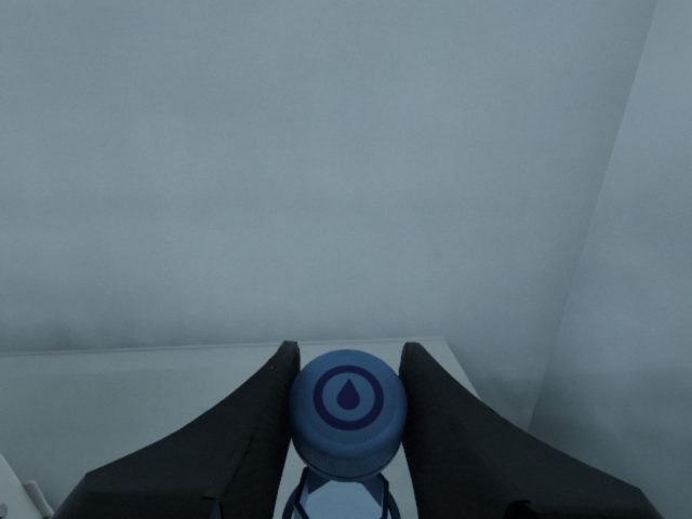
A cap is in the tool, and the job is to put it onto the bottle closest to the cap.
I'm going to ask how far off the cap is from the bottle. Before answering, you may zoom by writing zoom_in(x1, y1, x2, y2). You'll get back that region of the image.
zoom_in(240, 310, 440, 510)
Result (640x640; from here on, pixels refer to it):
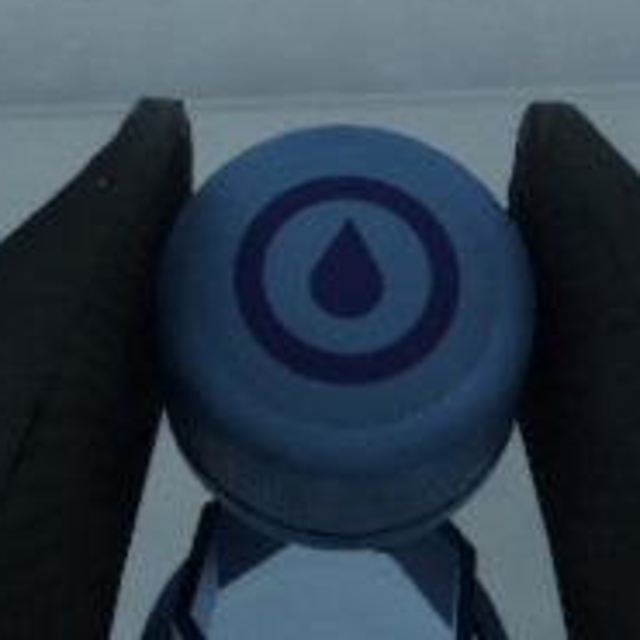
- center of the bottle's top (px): (328, 581)
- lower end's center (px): (341, 354)
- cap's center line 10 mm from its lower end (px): (345, 294)
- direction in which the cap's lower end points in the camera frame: [-0.03, 0.78, 0.63]
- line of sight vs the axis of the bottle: 35°
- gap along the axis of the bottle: 12 mm
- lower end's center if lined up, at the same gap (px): (332, 479)
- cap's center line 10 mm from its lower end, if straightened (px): (345, 265)
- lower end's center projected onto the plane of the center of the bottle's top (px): (337, 451)

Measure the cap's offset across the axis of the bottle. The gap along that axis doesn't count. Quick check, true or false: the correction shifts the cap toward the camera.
True

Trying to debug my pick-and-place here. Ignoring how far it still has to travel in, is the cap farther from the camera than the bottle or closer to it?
Farther

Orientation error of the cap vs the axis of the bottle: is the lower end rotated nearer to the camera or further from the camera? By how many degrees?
16° further

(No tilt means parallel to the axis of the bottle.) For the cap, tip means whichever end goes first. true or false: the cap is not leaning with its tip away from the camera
false
